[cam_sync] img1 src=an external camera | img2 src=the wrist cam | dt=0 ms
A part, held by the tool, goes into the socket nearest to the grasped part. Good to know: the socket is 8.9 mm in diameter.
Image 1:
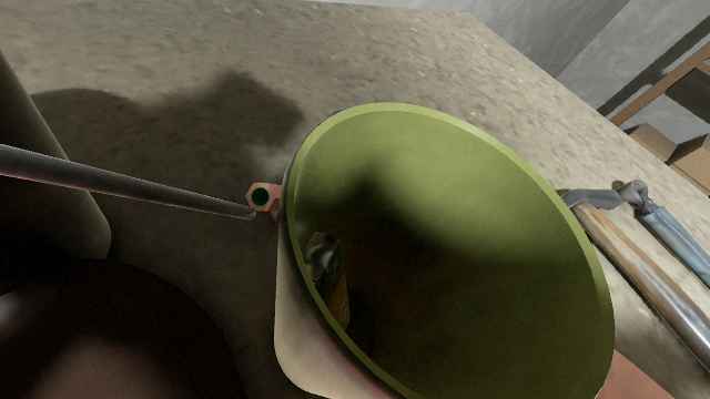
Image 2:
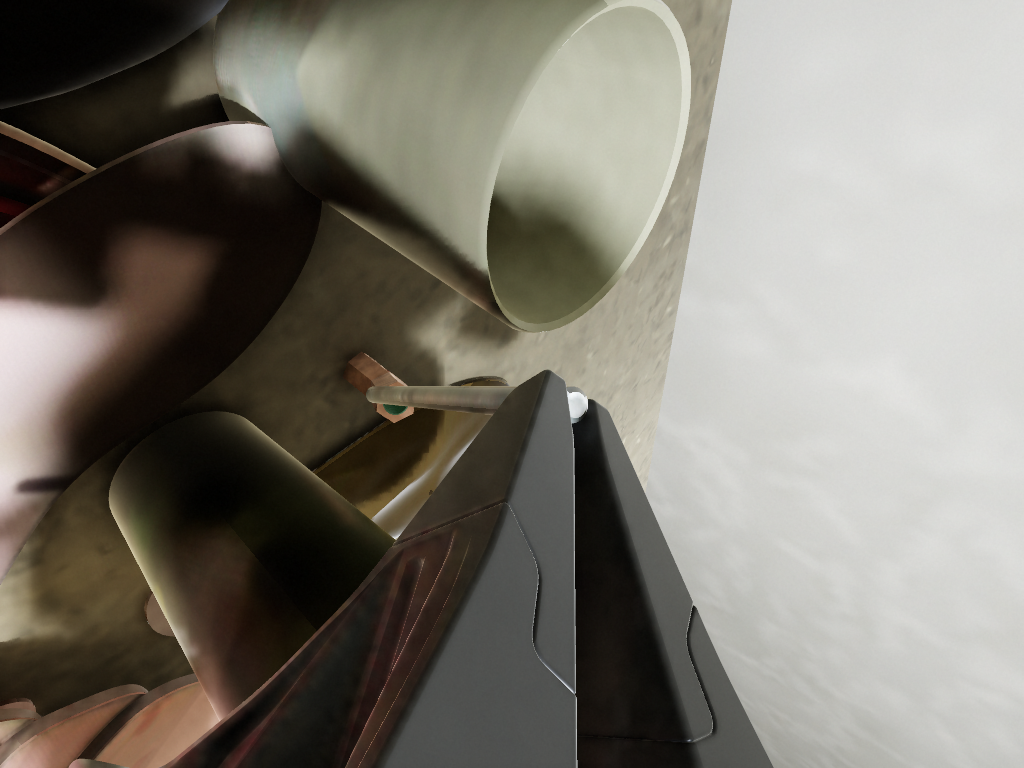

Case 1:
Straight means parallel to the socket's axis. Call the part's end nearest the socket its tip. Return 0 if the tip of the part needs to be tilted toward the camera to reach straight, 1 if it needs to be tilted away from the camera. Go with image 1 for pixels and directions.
1
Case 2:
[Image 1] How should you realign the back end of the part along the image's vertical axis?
Tilt it down
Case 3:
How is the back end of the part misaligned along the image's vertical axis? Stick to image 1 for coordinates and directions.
Tilted up
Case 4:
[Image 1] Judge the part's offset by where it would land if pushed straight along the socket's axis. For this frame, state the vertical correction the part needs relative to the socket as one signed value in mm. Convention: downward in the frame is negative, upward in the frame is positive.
+9 mm
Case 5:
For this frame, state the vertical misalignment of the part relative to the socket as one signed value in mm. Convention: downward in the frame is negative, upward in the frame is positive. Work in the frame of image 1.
-9 mm
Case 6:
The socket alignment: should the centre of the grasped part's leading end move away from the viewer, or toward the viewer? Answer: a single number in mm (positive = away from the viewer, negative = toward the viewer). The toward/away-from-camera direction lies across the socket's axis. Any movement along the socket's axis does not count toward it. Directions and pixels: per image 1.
-3
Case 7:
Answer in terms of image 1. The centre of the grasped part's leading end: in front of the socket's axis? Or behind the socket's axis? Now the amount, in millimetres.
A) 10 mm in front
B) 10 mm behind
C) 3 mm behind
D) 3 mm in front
C
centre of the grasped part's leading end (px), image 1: (251, 213)
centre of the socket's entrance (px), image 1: (260, 196)
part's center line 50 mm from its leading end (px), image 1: (158, 193)
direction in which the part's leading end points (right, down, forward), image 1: [0.26, 0.18, 0.95]
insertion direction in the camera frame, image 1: [0.14, 0.02, 0.99]
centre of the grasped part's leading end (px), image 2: (373, 394)
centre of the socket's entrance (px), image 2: (395, 402)
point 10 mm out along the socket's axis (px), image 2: (399, 406)
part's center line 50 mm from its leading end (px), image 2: (414, 396)
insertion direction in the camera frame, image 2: [-0.31, -0.12, 0.94]
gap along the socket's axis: 2 mm
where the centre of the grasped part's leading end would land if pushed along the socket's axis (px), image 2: (373, 393)
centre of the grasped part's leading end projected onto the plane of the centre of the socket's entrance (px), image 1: (253, 213)
